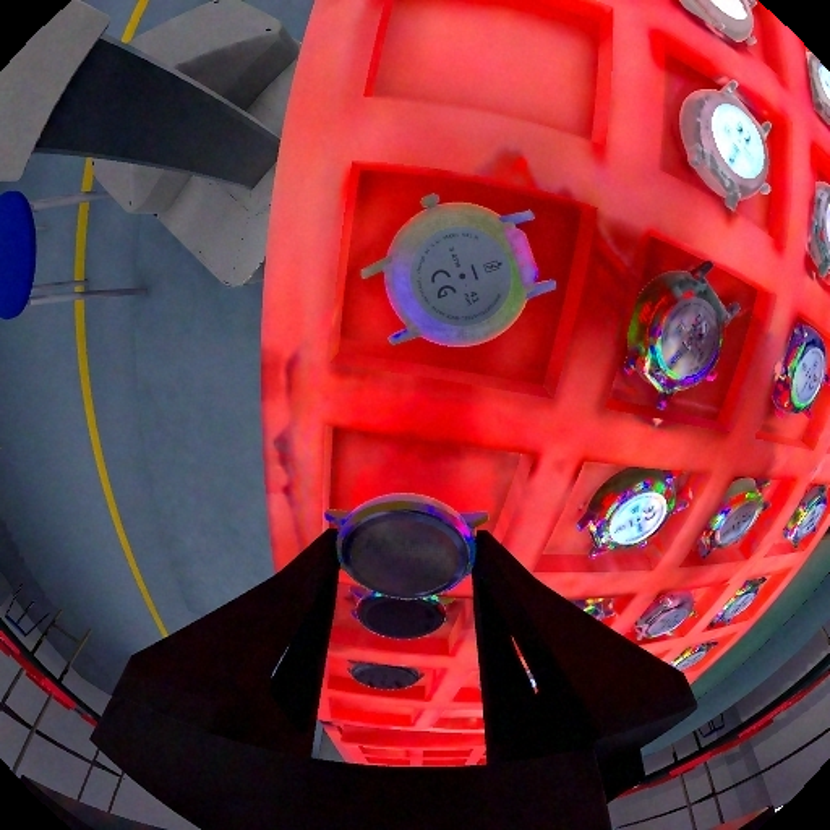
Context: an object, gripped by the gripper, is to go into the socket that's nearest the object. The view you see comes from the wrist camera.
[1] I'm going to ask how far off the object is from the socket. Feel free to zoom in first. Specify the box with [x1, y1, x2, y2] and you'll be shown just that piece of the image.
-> [270, 370, 650, 750]
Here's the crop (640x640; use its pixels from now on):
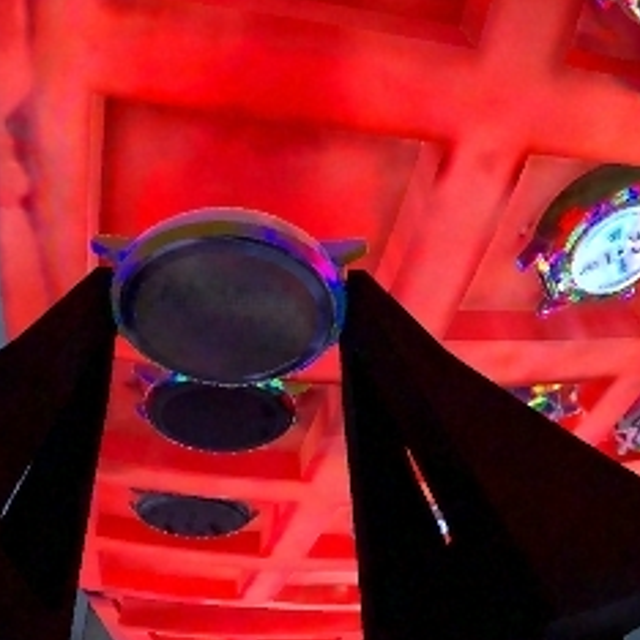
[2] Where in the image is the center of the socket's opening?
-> [249, 235]
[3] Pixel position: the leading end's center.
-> [229, 279]
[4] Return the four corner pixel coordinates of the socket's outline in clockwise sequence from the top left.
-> [89, 90], [447, 142], [371, 338], [86, 302]
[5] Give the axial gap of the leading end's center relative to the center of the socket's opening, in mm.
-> 12.5 mm
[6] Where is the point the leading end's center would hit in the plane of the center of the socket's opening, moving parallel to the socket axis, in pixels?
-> [232, 239]
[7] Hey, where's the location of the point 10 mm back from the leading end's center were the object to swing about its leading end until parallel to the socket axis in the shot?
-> [227, 317]
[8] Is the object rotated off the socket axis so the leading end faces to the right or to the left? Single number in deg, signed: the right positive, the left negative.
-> 0
